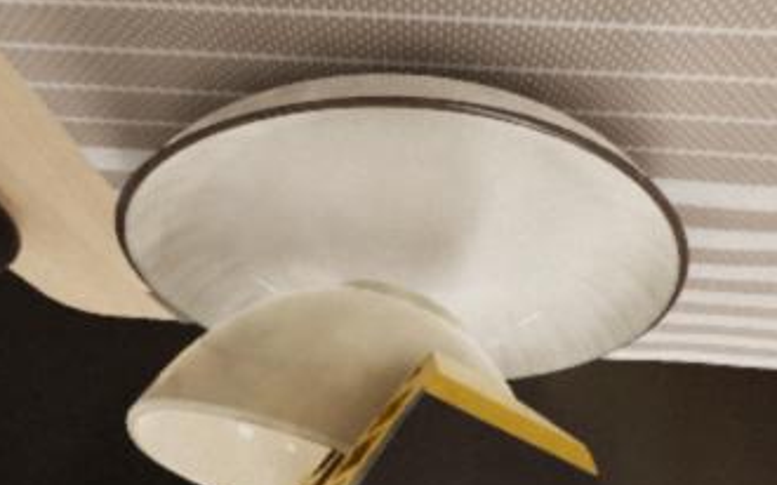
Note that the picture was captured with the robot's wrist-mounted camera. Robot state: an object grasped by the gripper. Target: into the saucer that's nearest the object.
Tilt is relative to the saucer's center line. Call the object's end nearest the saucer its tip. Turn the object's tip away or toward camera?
toward

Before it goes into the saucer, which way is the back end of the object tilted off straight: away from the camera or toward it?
The back end is tilted 7.3° toward the camera.

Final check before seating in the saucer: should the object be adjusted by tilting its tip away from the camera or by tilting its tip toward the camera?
It should be adjusted by tilting its tip 7.3° toward the camera.

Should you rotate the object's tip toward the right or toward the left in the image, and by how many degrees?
Toward the left, 13.1°

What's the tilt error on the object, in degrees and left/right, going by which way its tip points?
13.1° right

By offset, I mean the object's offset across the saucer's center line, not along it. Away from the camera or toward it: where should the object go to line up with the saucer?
Toward it

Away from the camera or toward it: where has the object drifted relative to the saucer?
Away from it
